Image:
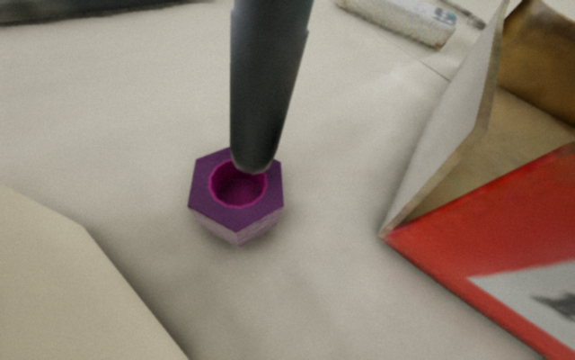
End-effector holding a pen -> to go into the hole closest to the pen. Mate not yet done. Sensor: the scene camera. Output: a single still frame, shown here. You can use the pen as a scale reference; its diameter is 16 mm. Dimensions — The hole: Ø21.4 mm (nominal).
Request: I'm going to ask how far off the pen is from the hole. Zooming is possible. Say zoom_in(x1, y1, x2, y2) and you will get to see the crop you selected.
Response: zoom_in(100, 0, 400, 300)
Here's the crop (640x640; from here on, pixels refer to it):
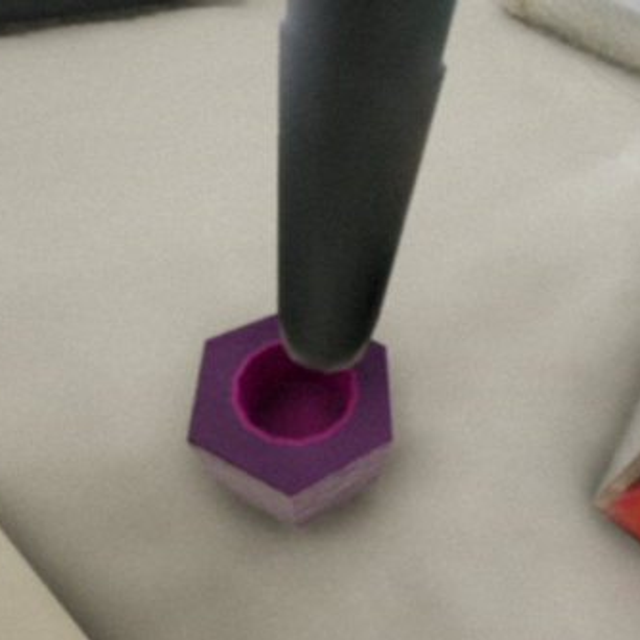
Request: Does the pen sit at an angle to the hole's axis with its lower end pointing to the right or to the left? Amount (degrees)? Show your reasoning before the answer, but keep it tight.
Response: Lower end at (324, 342)
30 mm back along its center line: (347, 172)
If it were straight, that would be at (327, 186)
The difference has a component of 21.5 px to the right
At about 8.86 px/mm, that's 21.5 / 8.86 = 2.4 mm
Its back end leans asin(2.4 / 30) = 5° that way, so its lower end points to the left
Answer: Left, 5 degrees
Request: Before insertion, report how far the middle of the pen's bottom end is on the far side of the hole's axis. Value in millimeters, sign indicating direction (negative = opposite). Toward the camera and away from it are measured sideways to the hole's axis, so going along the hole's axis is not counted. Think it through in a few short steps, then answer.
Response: Lower end at (324, 342), hole at (296, 387)
Gap along the axis ≈ 12.0 mm
Pushed straight in, it lands at (323, 378)
Its miss has a component of 8.0 px further from the camera
Scale that way ≈ 4.52 px/mm
Offset = 8.0 / 4.52 = 1.8 mm
Answer: 1.8
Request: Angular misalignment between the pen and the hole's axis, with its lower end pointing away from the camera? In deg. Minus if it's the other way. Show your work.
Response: Lower end at (324, 342)
30 mm back along its center line: (347, 172)
If it were straight, that would be at (327, 186)
The difference has a component of 17.2 px further from the camera
At about 5.67 px/mm, that's 17.2 / 5.67 = 3.0 mm
Its back end leans asin(3.0 / 30) = 6° that way, so its lower end points nearer to the camera
Answer: -6
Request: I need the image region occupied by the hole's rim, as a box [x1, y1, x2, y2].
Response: [237, 341, 352, 439]
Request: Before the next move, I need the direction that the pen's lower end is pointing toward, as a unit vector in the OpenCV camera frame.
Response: [-0.23, 0.58, 0.78]
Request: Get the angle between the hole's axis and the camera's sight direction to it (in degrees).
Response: 29 degrees
